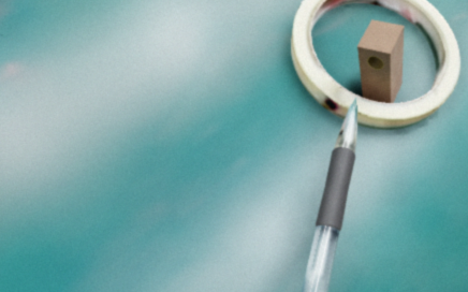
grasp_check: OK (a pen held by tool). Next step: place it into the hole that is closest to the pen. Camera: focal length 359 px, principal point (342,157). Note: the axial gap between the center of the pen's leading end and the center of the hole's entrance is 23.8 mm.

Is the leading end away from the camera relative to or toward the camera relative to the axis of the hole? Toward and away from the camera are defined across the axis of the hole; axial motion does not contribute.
Toward
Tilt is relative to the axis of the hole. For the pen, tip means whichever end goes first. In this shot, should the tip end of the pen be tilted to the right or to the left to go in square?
It should be tilted to the right.
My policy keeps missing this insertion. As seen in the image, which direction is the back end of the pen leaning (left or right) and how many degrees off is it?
Right, 13 degrees
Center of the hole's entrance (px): (375,62)
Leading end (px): (355,98)
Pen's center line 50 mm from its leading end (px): (331,210)
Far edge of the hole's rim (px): (373,67)
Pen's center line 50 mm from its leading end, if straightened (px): (303,200)
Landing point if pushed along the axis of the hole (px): (375,58)
